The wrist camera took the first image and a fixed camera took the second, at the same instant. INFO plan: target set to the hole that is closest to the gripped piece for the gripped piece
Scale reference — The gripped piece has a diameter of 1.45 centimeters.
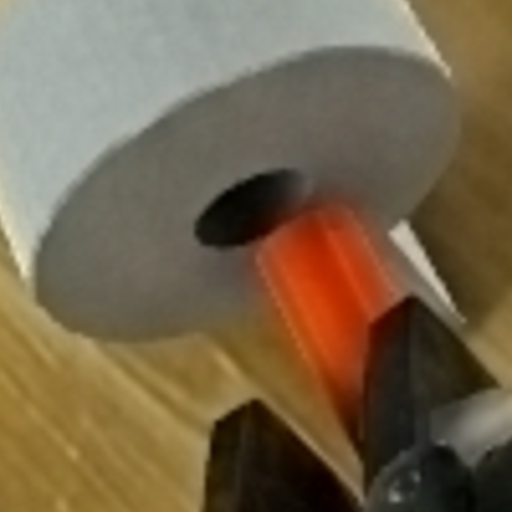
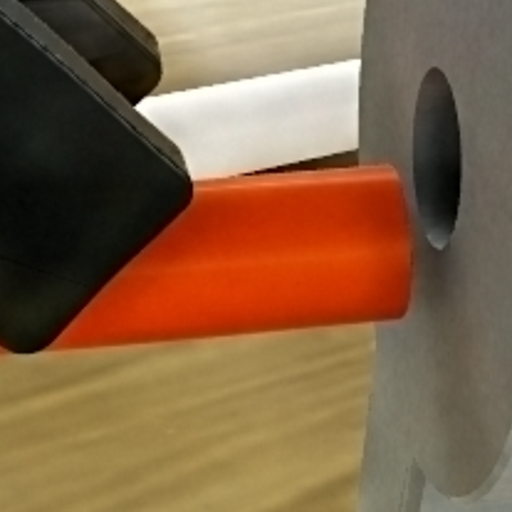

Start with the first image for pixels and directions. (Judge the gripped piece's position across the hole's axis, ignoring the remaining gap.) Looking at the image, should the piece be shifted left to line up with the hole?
Yes
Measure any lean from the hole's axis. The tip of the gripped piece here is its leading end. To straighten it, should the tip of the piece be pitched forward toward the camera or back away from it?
The tip should be pitched back away from the camera.
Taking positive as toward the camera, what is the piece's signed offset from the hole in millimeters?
-6.6 mm
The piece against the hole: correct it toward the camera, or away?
toward the camera
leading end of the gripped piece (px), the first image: x=303, y=235
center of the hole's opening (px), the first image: x=253, y=209
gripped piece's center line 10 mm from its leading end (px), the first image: x=335, y=297
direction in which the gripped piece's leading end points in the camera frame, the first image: [-0.45, -0.83, 0.34]
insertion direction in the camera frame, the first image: [-0.45, -0.80, 0.40]
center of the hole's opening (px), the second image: x=436, y=157
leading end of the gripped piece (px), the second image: x=396, y=241
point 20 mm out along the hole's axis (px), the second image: x=225, y=164
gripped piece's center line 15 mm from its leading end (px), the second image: x=237, y=255
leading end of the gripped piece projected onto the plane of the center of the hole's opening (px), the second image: x=433, y=239
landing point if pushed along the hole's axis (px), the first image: x=292, y=215
